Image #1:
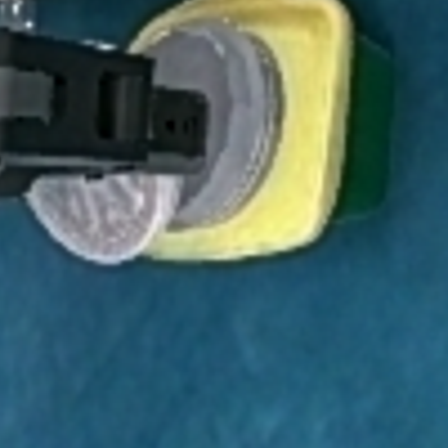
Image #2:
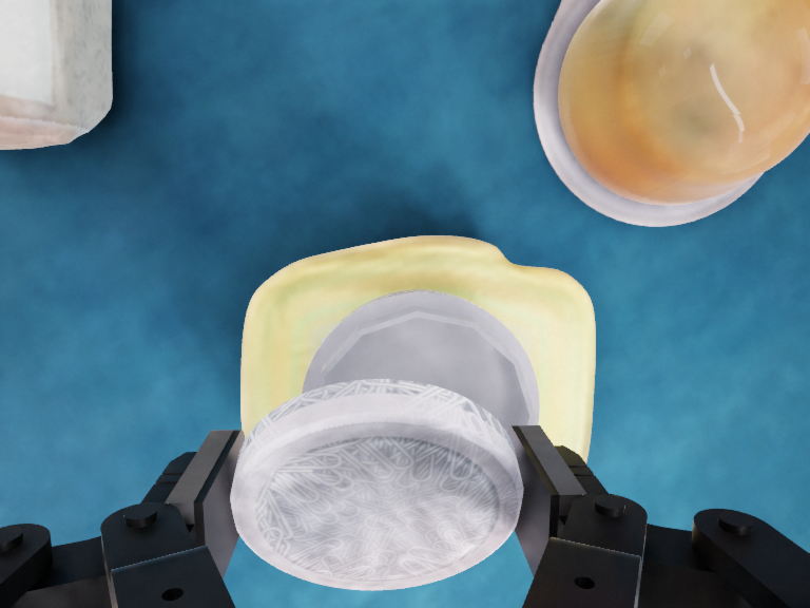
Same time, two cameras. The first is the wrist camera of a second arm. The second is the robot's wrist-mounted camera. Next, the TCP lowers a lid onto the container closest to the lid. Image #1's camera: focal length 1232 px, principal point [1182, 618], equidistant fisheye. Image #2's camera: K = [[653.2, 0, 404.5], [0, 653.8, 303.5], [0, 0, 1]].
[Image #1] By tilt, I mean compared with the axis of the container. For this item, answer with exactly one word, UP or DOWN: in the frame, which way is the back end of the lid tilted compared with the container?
DOWN

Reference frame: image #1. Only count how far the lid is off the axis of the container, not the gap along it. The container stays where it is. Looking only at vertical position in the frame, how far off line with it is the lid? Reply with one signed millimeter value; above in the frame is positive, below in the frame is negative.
-9.0 mm

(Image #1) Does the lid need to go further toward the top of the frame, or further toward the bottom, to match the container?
Further toward the top

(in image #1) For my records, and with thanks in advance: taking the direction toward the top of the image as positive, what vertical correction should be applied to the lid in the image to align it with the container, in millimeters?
+9.0 mm

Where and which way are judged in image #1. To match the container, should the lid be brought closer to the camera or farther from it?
Closer

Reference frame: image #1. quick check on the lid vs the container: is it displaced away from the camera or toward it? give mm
away from the camera, 9.6 mm
